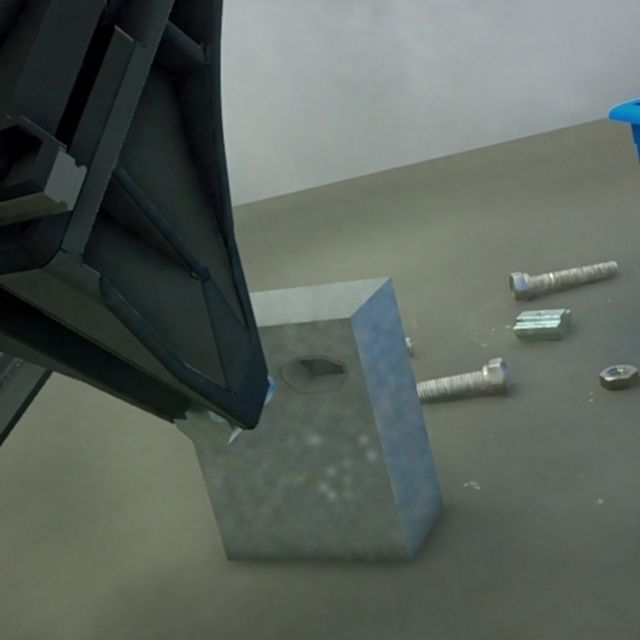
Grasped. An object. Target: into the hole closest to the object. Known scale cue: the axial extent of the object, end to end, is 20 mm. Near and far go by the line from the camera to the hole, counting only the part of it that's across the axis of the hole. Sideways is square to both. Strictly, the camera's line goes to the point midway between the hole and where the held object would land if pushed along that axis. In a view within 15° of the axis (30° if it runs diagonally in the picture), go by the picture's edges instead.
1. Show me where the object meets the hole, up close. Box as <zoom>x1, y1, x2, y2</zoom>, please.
<zoom>190, 220, 430, 460</zoom>
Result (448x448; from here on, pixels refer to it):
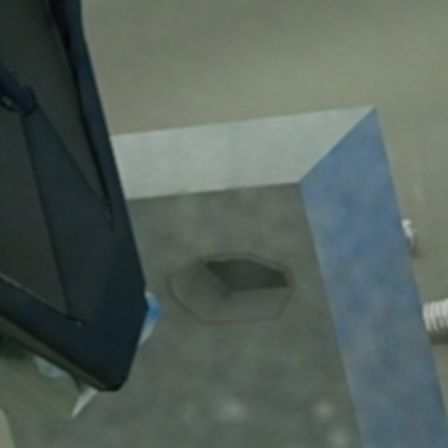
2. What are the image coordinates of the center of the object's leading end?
[107, 304]
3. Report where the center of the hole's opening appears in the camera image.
[231, 288]
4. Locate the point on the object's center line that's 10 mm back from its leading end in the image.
[66, 346]
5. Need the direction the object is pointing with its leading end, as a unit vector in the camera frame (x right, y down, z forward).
[0.51, -0.53, 0.68]
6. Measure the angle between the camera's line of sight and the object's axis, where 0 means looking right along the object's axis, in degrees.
52
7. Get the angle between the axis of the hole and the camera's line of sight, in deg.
34
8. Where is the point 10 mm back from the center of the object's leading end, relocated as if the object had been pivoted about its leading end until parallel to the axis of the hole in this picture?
[75, 334]
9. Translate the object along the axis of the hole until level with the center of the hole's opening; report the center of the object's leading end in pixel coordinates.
[210, 208]
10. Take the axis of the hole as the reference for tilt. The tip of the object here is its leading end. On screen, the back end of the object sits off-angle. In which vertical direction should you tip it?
Up
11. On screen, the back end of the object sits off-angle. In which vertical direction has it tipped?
Down
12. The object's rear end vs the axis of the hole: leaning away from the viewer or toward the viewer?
away
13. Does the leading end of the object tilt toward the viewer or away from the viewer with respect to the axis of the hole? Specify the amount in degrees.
16 degrees toward
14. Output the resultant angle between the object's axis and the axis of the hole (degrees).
16
